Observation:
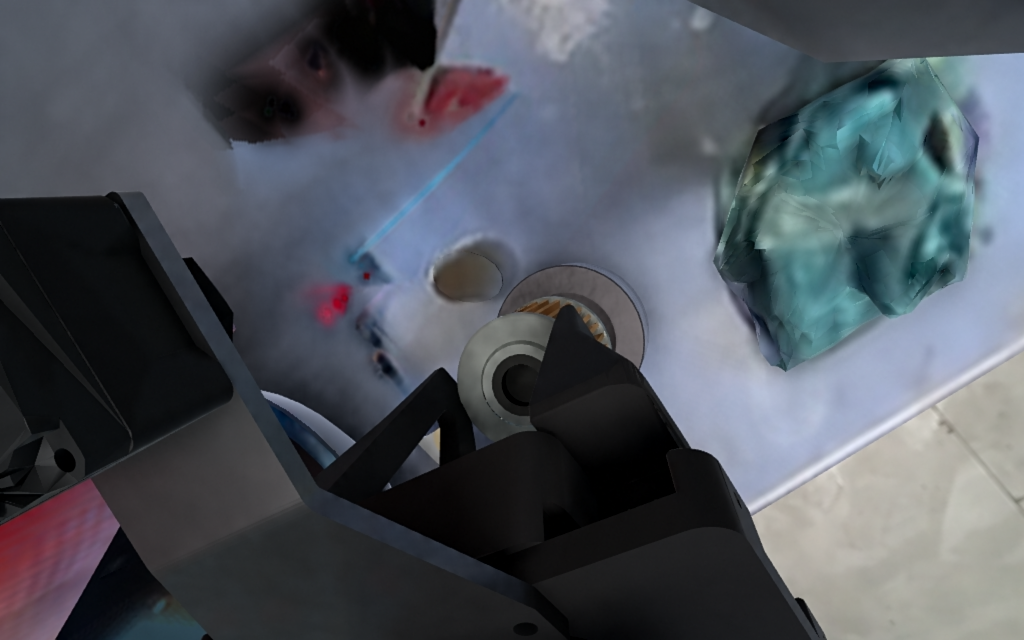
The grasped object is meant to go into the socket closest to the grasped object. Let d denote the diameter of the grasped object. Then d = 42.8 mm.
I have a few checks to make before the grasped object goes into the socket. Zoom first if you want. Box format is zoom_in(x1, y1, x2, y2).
zoom_in(430, 220, 670, 460)
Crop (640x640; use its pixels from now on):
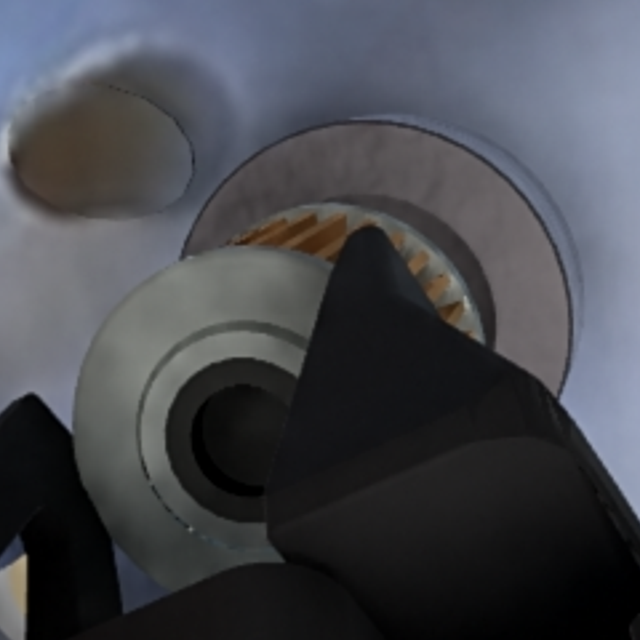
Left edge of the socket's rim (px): (238,318)
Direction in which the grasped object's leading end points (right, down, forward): [0.26, -0.14, 0.95]
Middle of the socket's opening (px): (364,324)
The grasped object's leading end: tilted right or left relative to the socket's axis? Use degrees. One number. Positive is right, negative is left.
-0.8
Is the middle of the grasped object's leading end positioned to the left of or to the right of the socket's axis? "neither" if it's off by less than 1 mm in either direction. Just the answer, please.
Right
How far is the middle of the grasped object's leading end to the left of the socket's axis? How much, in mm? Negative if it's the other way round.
-4.0
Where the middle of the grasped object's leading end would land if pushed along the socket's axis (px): (388,308)
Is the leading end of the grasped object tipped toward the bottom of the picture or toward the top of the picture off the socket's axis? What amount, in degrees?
1.4 deg up
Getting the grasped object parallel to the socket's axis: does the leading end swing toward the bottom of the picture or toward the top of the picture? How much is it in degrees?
1.4 deg down
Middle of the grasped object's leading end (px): (332,354)
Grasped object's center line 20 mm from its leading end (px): (302,384)
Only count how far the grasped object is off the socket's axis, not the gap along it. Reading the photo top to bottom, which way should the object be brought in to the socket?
Toward the bottom
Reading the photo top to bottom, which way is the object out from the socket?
Toward the top
